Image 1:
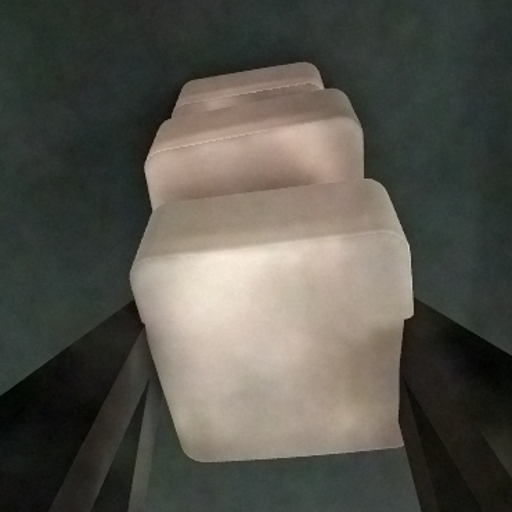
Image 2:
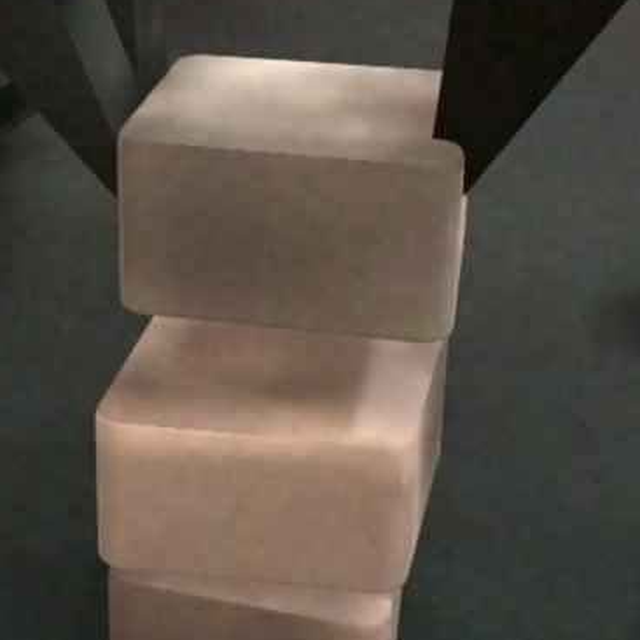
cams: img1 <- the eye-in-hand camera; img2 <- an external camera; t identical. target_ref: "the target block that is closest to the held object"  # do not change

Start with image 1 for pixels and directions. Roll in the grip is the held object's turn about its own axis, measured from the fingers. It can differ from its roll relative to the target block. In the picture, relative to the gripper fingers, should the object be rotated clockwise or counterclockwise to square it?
It should be rotated clockwise.

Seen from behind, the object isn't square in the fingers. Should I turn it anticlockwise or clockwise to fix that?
clockwise

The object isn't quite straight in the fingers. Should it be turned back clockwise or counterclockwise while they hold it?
It should be turned back clockwise, 7 degrees.

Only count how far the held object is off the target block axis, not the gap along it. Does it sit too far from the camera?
Yes.

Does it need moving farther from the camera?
No.

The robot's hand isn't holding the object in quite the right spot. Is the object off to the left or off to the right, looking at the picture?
It's off to the right.

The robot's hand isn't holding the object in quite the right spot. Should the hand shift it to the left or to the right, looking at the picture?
It should shift it to the left.

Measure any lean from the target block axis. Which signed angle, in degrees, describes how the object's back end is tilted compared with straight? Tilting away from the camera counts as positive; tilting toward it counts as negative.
-2°

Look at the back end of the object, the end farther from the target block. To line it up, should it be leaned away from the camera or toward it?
Away
